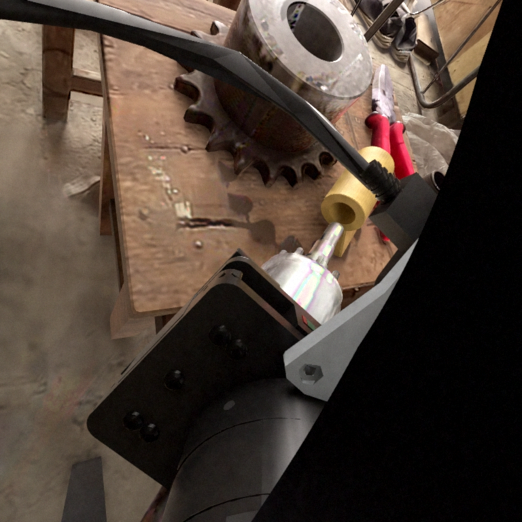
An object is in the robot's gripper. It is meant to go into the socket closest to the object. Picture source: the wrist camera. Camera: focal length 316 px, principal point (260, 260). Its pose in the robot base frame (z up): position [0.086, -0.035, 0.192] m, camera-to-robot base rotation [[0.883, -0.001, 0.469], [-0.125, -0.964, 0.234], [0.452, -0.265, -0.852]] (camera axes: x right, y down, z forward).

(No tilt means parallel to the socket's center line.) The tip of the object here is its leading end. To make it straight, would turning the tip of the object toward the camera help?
Yes

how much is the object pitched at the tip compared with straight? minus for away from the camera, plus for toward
-3°

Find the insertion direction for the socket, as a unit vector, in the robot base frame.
[0.70, 0.72, 0.00]

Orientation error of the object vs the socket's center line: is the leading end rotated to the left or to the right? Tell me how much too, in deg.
left, 1 deg

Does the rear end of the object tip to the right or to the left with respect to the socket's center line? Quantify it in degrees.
right, 1 deg

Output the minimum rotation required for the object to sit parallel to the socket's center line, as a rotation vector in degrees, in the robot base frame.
[3, -2, 0]

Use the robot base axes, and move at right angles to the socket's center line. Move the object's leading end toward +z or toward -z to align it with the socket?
+z

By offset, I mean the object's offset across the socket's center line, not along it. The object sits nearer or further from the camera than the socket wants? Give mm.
Further, 8.8 mm.

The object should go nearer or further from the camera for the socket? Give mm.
Nearer, 8.8 mm.
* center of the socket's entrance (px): (342, 213)
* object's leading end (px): (336, 227)
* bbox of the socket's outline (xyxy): [329, 202, 355, 224]
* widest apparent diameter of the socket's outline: 28 px
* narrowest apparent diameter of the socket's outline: 20 px
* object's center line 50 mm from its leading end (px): (307, 276)
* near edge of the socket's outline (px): (347, 204)
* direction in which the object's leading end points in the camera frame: [0.50, -0.67, 0.55]
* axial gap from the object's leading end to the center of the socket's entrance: 0.57 cm
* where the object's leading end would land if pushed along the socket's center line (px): (339, 222)
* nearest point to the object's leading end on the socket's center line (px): (338, 218)
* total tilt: 4 deg
